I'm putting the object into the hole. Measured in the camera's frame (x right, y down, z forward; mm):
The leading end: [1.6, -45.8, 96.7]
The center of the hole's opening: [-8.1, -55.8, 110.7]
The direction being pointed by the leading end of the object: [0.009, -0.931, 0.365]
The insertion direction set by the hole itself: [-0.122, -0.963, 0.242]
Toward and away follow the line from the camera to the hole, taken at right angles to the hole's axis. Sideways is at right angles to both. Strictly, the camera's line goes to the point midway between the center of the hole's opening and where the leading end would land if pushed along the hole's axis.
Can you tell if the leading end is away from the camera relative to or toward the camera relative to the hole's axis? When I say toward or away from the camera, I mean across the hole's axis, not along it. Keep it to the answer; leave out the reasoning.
Toward
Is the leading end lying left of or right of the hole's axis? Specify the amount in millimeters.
Right, 8.7 mm
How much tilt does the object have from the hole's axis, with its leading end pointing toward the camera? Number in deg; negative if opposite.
-8
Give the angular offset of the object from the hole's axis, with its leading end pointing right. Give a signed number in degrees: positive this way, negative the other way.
+7
